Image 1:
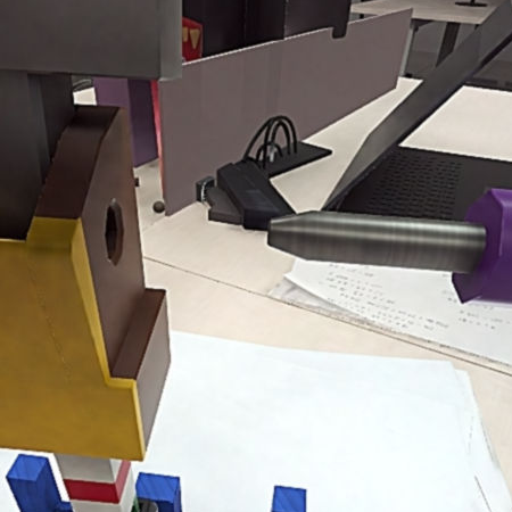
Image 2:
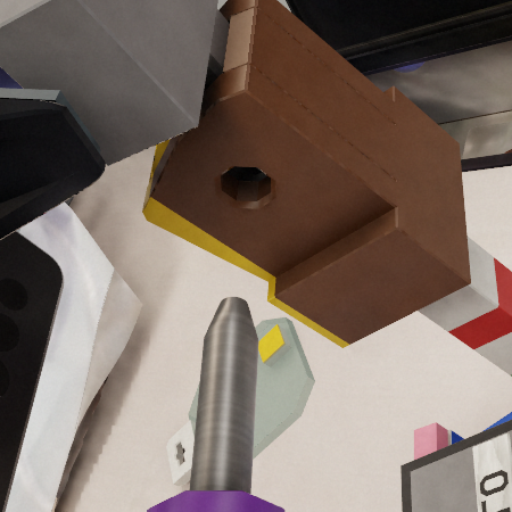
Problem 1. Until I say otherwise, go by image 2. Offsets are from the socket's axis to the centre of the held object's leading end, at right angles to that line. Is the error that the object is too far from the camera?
No
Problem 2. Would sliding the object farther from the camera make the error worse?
No
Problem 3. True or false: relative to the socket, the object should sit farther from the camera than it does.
True
